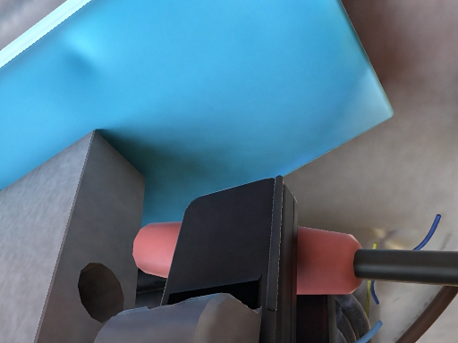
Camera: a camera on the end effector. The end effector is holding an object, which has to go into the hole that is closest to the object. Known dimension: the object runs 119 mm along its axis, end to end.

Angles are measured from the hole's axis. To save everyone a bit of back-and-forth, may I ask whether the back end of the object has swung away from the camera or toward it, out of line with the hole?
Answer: Toward
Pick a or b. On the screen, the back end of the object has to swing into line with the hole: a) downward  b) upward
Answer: b
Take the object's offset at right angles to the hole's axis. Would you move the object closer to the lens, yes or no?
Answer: Yes
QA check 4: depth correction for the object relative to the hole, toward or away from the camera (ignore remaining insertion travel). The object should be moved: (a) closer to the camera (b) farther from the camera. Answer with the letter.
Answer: a
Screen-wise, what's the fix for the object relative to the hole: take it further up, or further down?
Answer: Take it further down on the screen.
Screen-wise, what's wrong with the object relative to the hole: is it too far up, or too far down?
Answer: It's too far up on the screen.
